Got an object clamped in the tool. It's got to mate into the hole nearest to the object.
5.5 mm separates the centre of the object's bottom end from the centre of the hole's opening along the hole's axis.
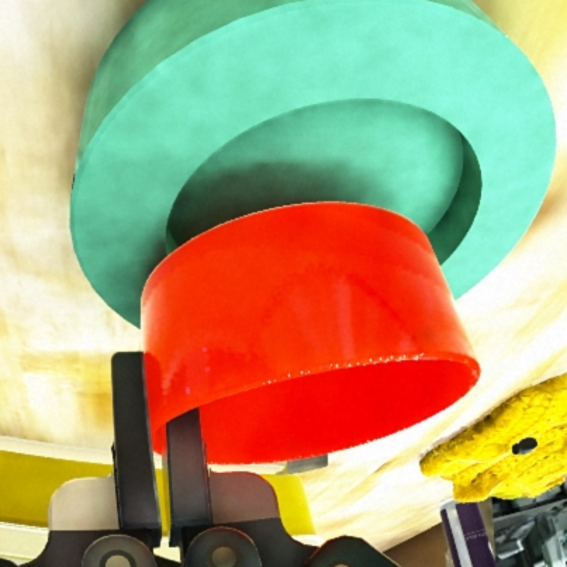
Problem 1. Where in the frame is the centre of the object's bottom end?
(288, 289)
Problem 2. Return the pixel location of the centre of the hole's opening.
(331, 234)
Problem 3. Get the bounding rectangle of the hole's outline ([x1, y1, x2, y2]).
[165, 98, 481, 324]
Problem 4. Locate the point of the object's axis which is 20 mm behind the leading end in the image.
(304, 364)
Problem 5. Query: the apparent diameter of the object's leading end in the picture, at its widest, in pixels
291
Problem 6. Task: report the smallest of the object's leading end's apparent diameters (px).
141
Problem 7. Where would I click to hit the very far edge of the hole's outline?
(346, 316)
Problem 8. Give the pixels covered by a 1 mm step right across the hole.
4.2
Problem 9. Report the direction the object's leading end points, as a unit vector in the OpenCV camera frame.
[-0.13, -0.74, 0.66]
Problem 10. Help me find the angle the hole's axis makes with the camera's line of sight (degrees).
51
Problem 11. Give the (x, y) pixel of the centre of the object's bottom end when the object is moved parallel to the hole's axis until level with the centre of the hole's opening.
(284, 271)
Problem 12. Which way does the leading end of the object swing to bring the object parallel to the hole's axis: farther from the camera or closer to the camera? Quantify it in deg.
7° farther
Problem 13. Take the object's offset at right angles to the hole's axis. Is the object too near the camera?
No
